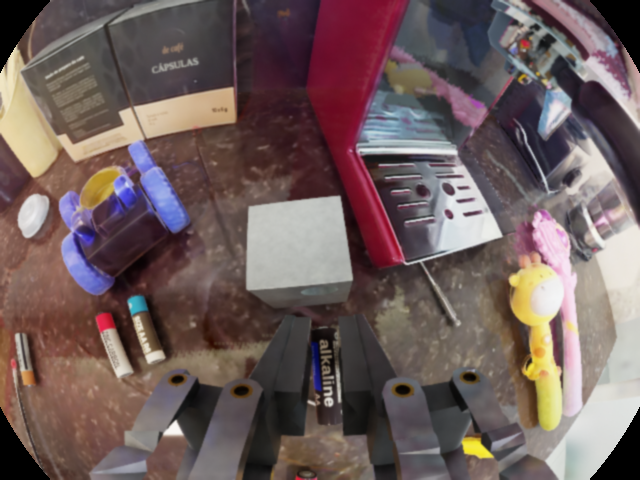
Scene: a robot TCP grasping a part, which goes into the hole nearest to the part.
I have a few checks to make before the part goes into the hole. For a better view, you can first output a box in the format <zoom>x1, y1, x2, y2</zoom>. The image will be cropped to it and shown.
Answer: <zoom>210, 240, 390, 420</zoom>
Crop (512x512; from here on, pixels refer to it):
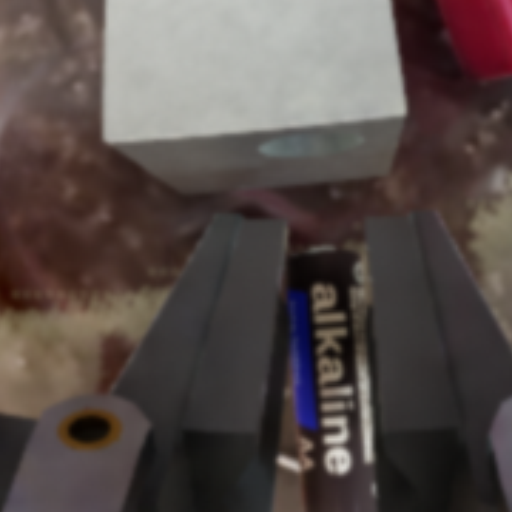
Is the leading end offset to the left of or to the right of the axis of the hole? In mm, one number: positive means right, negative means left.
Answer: 0
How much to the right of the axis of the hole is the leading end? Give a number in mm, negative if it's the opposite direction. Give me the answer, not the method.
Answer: 0
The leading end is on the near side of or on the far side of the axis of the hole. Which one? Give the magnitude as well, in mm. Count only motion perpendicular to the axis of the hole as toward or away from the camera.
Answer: Unclear from this view: probably between 4 mm to the near side and 7 mm to the far side. I'd look again from closer, or from another side.
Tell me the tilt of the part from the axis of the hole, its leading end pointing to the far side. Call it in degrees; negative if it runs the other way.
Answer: 5
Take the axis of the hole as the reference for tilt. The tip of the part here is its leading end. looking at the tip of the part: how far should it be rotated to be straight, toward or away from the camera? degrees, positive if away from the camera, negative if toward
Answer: -5°
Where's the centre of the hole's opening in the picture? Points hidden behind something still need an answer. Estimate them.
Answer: [311, 145]
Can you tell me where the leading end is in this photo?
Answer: [322, 248]
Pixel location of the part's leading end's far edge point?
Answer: [322, 254]
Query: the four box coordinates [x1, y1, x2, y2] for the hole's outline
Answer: [259, 132, 363, 157]
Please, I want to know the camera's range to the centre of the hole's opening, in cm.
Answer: 13.4 cm
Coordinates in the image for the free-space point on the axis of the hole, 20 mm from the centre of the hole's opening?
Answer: [321, 251]
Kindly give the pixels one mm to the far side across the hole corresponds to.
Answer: 1.2
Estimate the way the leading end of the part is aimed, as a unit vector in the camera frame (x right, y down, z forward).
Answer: [-0.08, -0.87, 0.49]
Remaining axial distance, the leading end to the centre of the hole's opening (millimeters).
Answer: 20 mm
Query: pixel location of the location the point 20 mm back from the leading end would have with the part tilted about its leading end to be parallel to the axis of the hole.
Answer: [333, 357]
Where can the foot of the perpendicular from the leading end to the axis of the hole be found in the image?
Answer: [321, 249]
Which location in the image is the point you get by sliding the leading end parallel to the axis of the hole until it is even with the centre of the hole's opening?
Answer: [312, 145]
